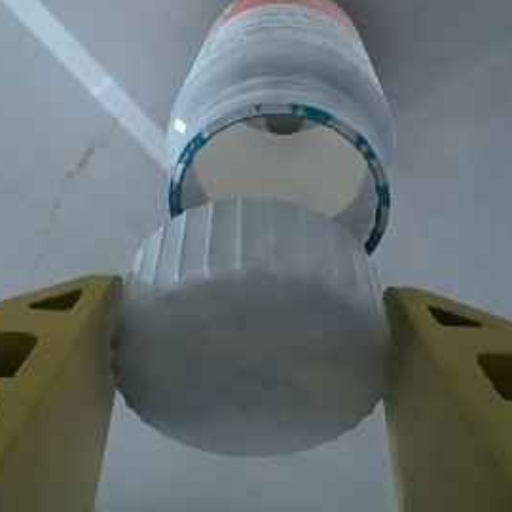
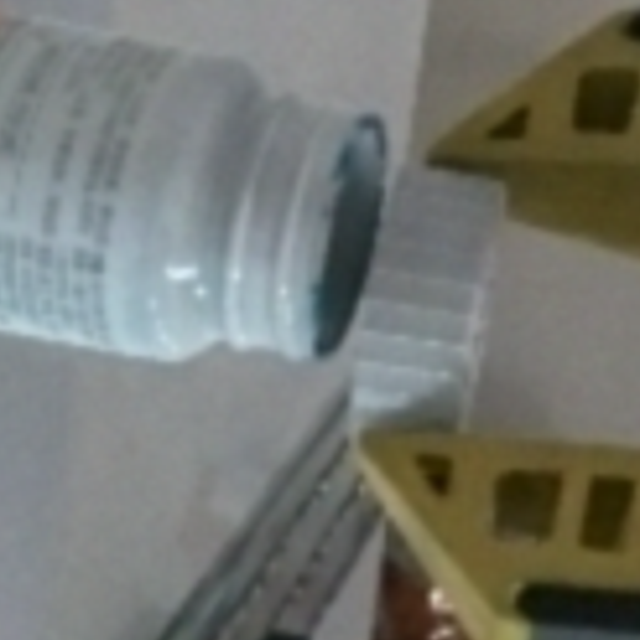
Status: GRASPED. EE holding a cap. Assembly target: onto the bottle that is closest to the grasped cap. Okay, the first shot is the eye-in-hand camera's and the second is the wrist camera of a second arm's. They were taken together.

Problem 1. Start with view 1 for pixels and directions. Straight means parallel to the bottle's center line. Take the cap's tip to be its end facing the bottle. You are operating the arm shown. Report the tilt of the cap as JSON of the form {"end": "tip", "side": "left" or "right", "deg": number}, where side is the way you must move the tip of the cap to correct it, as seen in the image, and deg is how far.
{"end": "tip", "side": "right", "deg": 4}
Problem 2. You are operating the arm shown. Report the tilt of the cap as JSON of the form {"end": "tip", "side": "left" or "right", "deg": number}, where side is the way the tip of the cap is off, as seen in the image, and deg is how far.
{"end": "tip", "side": "left", "deg": 4}
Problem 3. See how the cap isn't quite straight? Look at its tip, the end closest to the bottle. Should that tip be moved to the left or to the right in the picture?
Right
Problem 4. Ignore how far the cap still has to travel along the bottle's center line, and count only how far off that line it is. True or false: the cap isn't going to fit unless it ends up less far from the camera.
True
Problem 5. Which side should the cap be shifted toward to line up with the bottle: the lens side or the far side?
the lens side
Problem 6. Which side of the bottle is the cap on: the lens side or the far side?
the far side
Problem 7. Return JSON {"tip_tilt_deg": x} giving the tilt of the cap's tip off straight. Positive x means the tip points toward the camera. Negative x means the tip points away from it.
{"tip_tilt_deg": 5}
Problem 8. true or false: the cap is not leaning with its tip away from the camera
true
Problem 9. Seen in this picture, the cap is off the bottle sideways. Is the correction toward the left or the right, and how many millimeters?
Toward the right, 3.3 mm
